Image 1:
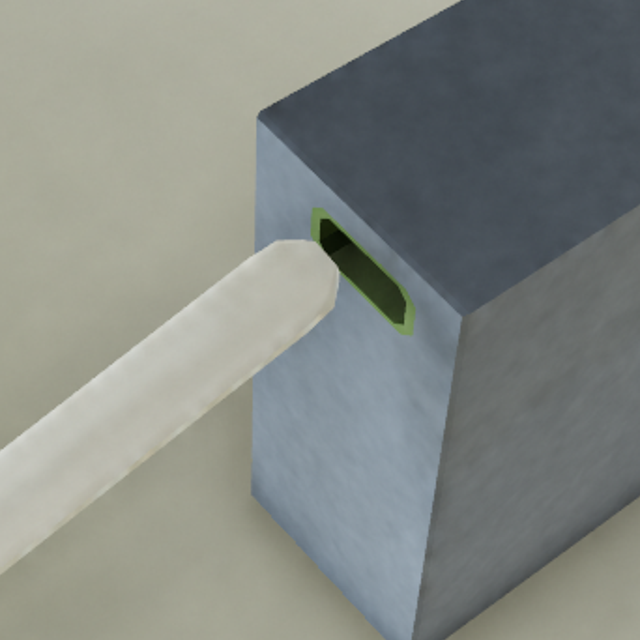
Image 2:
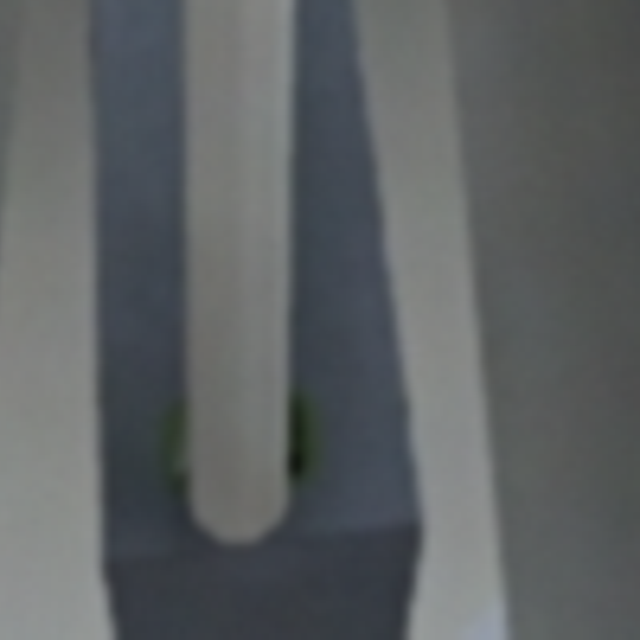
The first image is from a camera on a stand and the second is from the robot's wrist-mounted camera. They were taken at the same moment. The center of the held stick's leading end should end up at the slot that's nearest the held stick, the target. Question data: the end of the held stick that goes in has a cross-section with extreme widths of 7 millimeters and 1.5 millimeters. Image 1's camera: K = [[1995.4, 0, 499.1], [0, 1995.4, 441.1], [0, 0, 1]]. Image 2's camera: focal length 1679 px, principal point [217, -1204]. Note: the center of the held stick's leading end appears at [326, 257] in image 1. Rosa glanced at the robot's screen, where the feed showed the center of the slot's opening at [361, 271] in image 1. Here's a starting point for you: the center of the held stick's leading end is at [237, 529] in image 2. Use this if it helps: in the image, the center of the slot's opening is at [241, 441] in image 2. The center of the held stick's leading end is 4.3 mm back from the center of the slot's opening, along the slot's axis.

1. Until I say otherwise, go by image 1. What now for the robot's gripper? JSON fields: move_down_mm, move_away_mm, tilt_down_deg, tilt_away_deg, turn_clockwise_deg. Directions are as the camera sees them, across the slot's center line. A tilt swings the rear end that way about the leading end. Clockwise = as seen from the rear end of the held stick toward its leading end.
{"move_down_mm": 2.2, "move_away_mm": 5.3, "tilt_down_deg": -7, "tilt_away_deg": -16, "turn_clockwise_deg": -5}
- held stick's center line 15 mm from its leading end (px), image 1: [162, 385]
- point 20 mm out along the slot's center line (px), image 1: [145, 403]
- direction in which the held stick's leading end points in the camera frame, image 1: [0.76, -0.62, 0.16]
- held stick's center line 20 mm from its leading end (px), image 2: [238, 328]
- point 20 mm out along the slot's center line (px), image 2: [238, 349]
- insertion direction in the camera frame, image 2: [0.02, 0.85, 0.53]
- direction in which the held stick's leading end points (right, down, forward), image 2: [0.00, 0.97, 0.26]
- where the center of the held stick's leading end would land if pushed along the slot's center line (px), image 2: [238, 547]
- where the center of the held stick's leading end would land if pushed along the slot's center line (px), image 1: [372, 229]
